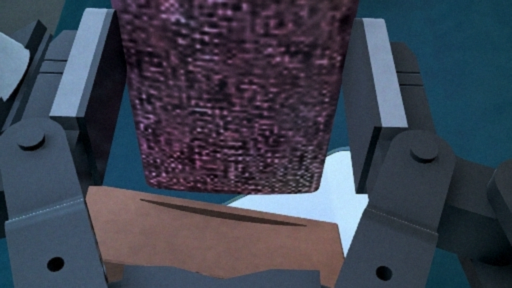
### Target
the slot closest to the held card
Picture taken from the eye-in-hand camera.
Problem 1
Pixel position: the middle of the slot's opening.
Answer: (224,215)
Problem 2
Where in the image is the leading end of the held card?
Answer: (232,191)
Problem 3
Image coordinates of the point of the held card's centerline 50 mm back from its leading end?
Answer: (233,86)
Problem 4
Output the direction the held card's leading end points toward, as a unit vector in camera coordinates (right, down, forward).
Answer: [-0.04, 0.62, 0.78]
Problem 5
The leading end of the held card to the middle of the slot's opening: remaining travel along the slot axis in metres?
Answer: 0.0105 m
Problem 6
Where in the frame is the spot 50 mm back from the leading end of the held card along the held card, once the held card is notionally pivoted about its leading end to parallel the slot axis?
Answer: (267,56)
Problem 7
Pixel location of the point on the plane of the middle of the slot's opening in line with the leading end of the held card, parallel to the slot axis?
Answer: (226,215)
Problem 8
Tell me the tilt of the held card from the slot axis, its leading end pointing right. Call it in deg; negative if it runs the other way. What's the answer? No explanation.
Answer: 8
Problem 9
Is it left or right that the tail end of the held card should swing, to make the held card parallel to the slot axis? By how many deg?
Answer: Right, 8°
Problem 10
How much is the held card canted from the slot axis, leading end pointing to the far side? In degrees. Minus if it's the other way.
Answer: 20
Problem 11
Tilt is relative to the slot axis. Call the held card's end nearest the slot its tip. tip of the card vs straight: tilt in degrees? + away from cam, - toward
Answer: +20°
